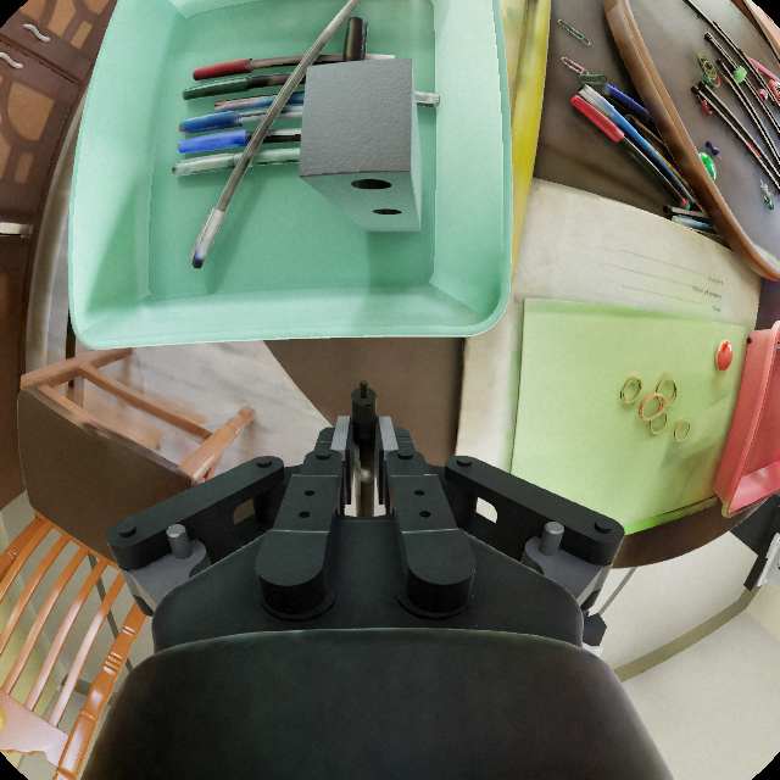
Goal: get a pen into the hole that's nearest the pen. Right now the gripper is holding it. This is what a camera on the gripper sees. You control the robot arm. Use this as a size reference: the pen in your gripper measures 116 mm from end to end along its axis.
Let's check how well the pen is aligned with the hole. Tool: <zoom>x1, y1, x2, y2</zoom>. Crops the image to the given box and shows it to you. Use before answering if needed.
<zoom>210, 110, 600, 500</zoom>
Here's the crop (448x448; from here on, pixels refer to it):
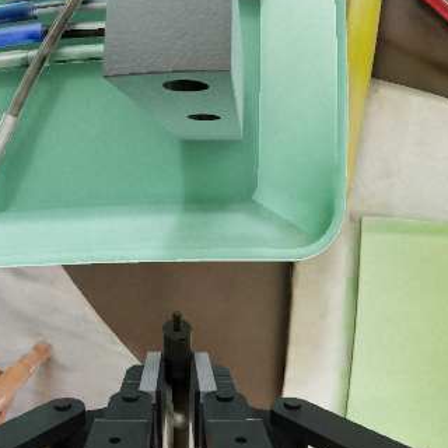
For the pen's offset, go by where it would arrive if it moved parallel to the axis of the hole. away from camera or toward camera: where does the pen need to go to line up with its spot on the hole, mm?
toward camera, 4.4 mm
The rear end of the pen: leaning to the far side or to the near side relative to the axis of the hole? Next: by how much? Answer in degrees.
far side, 27°
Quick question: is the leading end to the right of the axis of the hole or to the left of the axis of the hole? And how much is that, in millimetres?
left, 1.7 mm
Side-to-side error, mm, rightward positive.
-1.7 mm
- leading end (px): [177, 311]
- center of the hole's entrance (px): [186, 85]
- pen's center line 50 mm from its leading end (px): [177, 406]
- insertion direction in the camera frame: [0.02, -0.96, -0.28]
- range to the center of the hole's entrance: 12.7 cm
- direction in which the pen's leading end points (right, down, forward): [0.05, -0.73, -0.68]
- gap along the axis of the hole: 68.3 mm
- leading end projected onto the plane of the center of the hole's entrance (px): [179, 89]
